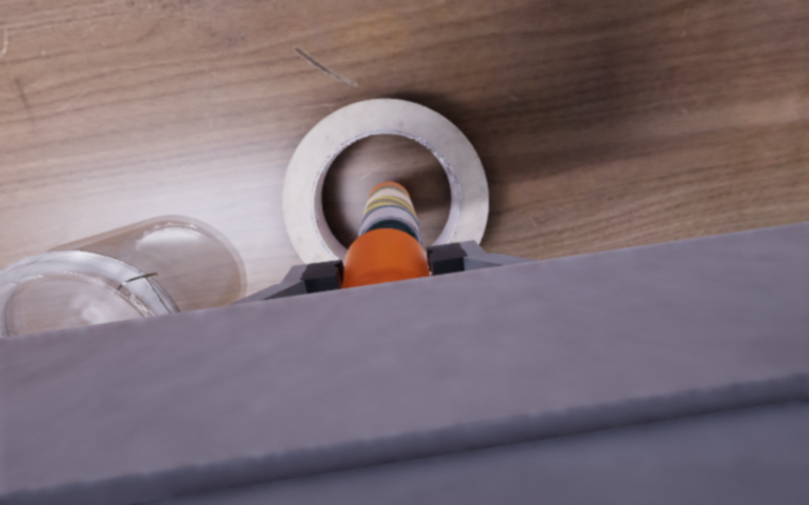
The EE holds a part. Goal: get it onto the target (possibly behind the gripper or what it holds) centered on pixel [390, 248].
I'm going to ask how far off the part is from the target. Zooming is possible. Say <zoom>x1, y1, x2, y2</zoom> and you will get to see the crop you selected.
<zoom>320, 210, 490, 380</zoom>
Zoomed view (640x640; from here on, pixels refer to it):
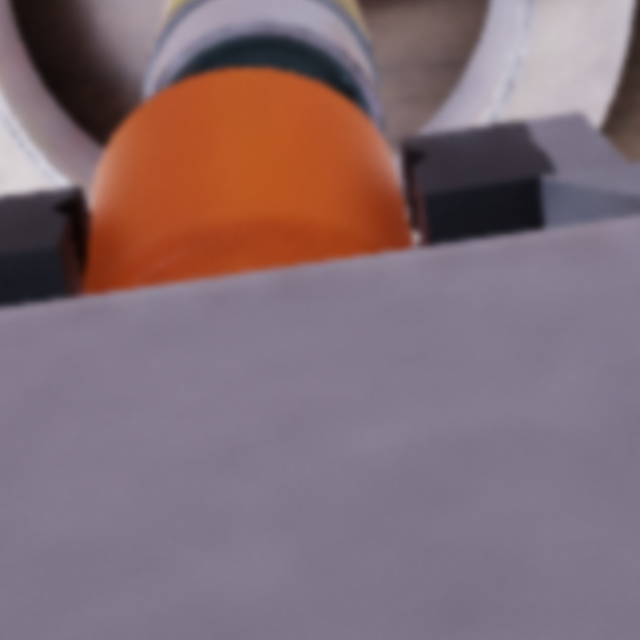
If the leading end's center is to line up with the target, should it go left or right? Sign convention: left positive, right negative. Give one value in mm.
-2
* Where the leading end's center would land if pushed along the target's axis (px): (247, 143)
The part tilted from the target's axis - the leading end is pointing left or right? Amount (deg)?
Left, 3°
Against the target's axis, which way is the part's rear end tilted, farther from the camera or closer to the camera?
Farther
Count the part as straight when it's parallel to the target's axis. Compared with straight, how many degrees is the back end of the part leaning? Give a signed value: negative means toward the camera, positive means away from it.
+12°
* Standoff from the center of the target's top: 19 mm
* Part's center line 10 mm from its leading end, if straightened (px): (246, 246)
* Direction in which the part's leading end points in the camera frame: [-0.08, -0.49, 0.87]
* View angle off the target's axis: 17°
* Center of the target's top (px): (263, 143)
